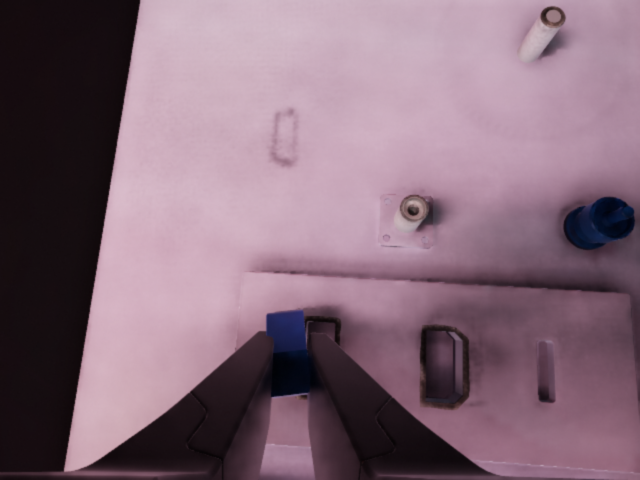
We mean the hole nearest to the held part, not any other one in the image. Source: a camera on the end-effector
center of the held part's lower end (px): [289, 343]
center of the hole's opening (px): [318, 357]
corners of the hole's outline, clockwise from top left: [306, 320], [335, 322], [331, 395], [301, 393]
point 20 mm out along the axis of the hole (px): [315, 362]
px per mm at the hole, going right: 3.4
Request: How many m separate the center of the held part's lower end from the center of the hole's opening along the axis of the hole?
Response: Unclear when looking along the axis: probably 0.004 to 0.019 m. A look from the side would settle it.
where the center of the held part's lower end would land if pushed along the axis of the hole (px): [291, 342]
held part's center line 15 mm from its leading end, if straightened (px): [282, 344]
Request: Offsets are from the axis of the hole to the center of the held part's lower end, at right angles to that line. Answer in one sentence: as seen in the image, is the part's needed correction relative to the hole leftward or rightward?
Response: Its needed correction is rightward.
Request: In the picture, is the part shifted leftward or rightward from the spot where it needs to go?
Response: It's shifted leftward.
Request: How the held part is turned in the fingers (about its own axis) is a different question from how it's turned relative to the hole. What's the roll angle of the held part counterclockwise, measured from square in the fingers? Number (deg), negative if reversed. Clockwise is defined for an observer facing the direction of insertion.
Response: 8.2
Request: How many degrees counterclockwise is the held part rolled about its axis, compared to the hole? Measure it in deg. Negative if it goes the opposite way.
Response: 9.4
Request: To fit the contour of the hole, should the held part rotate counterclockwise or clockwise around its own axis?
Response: clockwise
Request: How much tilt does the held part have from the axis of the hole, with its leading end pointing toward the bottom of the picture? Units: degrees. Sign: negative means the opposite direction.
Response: -12.6
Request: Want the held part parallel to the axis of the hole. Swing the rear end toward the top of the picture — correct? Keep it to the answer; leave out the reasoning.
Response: yes
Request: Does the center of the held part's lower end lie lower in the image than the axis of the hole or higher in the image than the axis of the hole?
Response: higher
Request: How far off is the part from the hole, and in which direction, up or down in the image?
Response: 4 mm up
